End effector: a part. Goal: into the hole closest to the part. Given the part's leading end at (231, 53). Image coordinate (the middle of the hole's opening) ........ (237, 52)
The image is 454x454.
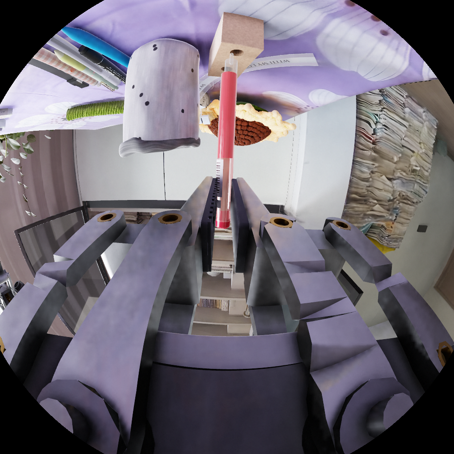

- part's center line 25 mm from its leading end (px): (230, 82)
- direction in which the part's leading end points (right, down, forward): [0.04, -0.94, -0.34]
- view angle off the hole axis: 58 degrees
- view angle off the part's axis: 54 degrees
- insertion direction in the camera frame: [0.04, -0.91, -0.42]
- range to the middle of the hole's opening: 13.7 cm
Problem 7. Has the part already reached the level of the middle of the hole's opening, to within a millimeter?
yes
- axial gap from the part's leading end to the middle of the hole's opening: 0.1 mm
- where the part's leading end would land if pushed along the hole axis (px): (231, 53)
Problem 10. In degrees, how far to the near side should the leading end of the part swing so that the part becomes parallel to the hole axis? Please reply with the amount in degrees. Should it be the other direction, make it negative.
4
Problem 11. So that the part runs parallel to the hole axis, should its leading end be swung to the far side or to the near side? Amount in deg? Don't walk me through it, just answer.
near side, 4 degrees
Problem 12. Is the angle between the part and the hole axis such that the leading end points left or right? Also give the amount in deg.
0 degrees
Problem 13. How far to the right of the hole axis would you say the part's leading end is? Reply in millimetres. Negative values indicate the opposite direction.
-3.5
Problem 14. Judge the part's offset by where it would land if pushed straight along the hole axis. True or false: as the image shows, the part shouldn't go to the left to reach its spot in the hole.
True
